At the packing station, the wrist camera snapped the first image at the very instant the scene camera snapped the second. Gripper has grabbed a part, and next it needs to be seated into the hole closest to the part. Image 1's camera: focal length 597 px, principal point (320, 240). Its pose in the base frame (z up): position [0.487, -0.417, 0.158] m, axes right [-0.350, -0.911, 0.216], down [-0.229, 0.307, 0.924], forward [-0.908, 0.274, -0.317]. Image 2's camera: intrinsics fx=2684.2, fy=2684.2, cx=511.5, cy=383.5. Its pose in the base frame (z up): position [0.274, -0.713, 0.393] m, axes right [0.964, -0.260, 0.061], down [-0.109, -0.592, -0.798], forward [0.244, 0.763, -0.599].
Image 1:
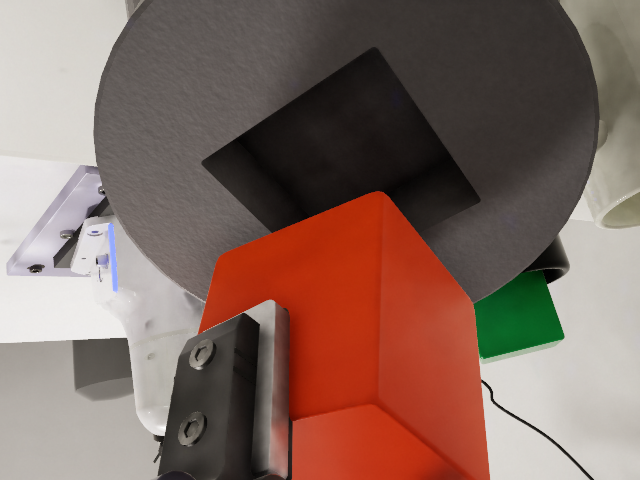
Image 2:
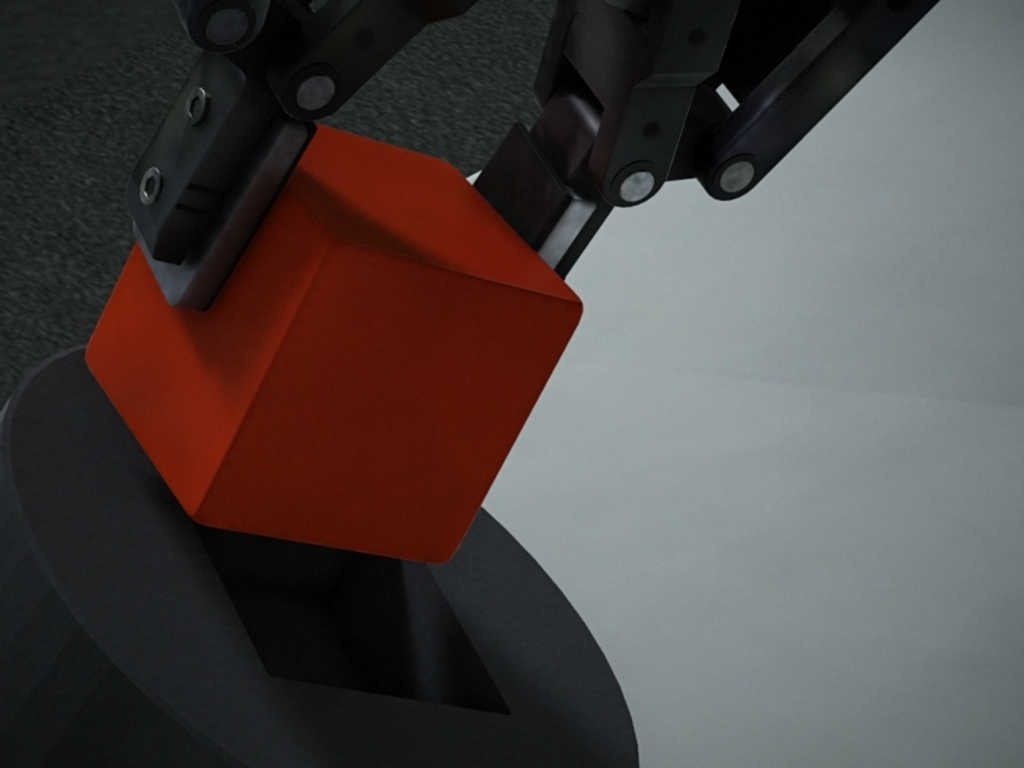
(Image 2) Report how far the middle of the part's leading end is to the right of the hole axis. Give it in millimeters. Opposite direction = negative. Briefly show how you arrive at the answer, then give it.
Leading end at (263, 463), hole at (336, 586)
Gap along the axis ≈ 12.6 mm
Pushed straight in, it lands at (223, 519)
Its miss has a component of 130.6 px to the left
Scale that way ≈ 6.08 px/mm
Offset = 130.6 / 6.08 = 21.5 mm
Final answer: -21.5
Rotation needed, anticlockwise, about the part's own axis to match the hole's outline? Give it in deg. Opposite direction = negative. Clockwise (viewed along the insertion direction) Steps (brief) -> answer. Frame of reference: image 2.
Across its leading end, its midline runs from (133, 438) to (384, 485)
Matched to the hole, that would run from (135, 441) to (382, 483)
So it's rolled about 2° clockwise
Final answer: 2
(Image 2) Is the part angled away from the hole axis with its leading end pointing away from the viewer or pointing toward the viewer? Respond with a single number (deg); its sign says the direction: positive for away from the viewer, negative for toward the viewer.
-4
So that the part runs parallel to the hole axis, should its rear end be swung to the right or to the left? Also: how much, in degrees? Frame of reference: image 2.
8° right
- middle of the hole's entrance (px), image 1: (344, 182)
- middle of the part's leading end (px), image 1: (348, 279)
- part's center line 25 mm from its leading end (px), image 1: (342, 364)
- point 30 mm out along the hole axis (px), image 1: (349, 265)
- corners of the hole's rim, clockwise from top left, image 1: (199, 162), (375, 45), (482, 200), (322, 281)
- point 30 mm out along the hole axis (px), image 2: (435, 454)
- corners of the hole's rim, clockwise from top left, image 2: (158, 455), (394, 507), (513, 715), (268, 676)
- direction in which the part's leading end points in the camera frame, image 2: [-0.45, 0.83, 0.32]
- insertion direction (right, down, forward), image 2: [-0.56, 0.74, 0.38]
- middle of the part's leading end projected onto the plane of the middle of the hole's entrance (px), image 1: (346, 246)
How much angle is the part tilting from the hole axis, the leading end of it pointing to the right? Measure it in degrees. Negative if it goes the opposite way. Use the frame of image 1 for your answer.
5
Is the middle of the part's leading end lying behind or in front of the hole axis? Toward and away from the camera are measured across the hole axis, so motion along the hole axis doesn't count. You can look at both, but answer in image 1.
behind
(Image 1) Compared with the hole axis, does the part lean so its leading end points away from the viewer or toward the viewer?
toward
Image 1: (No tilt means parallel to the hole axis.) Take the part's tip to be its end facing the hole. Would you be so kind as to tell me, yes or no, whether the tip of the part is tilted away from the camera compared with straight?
No
